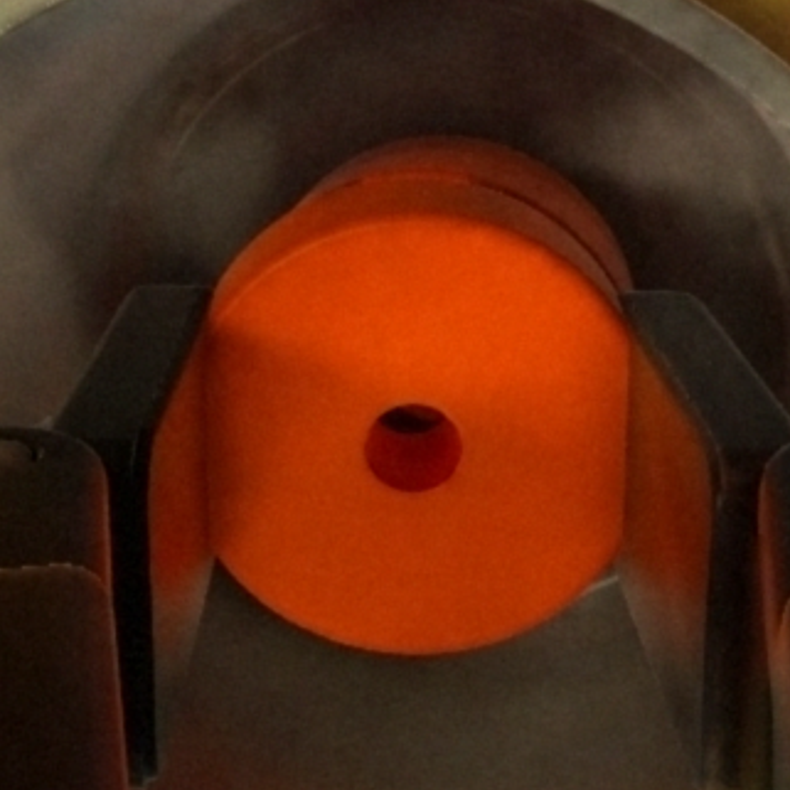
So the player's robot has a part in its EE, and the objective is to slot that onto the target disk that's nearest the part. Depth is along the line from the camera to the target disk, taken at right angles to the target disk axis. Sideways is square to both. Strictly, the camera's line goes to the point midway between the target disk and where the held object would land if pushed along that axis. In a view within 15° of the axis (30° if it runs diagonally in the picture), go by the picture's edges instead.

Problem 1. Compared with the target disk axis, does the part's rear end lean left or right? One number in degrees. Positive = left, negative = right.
-11
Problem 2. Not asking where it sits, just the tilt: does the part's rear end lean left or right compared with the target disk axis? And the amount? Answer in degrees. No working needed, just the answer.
11 degrees right
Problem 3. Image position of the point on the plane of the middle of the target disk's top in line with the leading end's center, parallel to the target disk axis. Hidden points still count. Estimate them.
(424, 362)
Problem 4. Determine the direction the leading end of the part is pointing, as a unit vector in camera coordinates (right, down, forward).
[0.02, -0.22, 0.97]
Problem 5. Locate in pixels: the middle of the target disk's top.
(426, 380)
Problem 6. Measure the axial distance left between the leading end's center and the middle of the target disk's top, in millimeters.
6
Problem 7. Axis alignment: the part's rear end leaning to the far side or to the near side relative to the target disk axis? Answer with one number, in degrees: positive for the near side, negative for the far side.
-1
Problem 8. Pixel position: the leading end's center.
(413, 387)
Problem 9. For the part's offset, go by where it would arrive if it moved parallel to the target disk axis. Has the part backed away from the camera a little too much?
No
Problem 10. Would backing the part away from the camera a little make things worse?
No
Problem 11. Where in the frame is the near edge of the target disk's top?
(506, 187)
